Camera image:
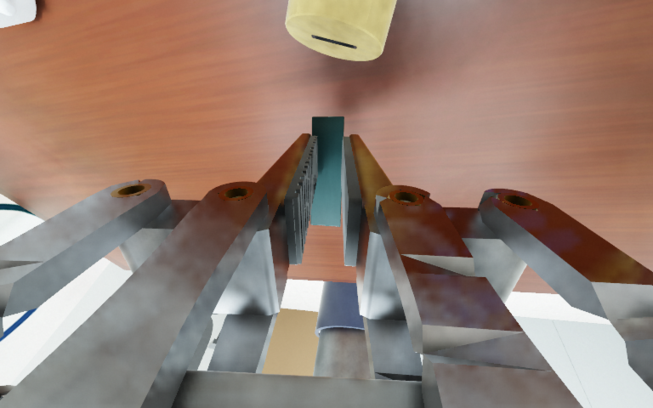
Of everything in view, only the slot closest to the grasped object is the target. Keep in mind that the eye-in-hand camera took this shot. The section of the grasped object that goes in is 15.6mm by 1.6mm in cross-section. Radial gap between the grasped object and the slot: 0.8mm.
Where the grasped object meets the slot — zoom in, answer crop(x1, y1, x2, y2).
crop(260, 0, 510, 250)
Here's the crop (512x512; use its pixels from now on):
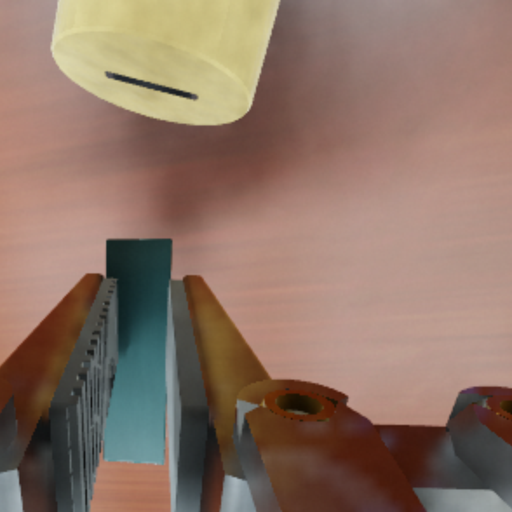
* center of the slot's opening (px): x=151, y=86
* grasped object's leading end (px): x=139, y=239
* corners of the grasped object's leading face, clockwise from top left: x=105, y=238, x=172, y=238, x=172, y=239, x=107, y=240
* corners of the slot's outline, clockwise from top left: x=110, y=72, x=192, y=93, x=191, y=99, x=112, y=78
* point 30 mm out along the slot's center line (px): x=118, y=236
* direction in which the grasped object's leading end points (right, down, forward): [0.02, -0.99, -0.17]
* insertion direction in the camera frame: [0.24, -0.93, -0.28]
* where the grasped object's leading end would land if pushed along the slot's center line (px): x=171, y=99
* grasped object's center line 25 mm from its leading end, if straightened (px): x=115, y=343
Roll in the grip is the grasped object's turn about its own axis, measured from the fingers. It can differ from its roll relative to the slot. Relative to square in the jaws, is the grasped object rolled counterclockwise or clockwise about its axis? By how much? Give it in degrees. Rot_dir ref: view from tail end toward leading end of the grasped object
counterclockwise, 8°
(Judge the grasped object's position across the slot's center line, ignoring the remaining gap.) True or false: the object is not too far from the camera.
False
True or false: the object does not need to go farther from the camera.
True
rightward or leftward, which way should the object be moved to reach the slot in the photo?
leftward
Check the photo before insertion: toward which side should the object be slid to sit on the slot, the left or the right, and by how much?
The left, 4.6 mm
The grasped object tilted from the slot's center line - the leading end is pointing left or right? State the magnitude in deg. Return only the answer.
left, 12°
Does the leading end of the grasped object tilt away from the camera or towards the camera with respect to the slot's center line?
away
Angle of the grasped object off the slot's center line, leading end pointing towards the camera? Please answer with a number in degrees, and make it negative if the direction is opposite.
-8
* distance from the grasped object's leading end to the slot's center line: 6.3 mm
